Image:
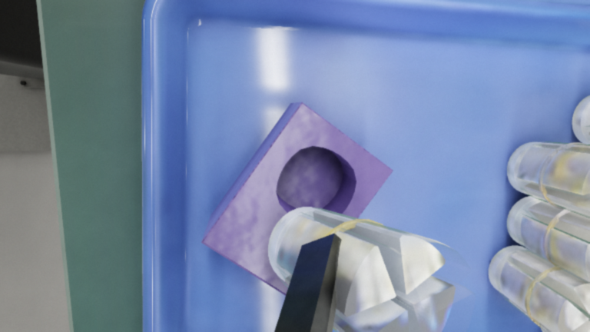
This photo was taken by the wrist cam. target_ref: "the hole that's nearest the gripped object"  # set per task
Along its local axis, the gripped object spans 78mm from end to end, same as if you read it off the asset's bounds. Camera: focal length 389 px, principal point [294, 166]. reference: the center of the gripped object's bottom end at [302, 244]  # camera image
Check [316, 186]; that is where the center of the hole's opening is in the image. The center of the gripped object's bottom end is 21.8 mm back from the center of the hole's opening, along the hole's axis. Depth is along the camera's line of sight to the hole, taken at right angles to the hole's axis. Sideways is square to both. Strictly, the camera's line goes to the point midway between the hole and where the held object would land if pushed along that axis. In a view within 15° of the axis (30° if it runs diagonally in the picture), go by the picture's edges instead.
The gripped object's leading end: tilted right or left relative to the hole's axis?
Left
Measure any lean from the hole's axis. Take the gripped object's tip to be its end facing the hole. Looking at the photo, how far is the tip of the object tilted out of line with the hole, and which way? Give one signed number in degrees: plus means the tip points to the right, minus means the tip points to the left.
-19°
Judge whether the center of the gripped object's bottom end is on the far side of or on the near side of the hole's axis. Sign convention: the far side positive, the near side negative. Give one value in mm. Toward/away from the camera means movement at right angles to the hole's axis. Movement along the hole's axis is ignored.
15.2
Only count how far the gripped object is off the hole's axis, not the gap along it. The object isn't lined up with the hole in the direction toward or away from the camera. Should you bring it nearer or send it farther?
Nearer
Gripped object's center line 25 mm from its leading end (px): [330, 260]
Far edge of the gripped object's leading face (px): [318, 274]
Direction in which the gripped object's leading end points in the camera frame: [-0.45, -0.08, 0.89]
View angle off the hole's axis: 15 degrees
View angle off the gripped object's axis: 32 degrees
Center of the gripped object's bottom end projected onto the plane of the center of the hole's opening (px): [297, 230]
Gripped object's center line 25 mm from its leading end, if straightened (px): [311, 265]
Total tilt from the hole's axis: 20 degrees
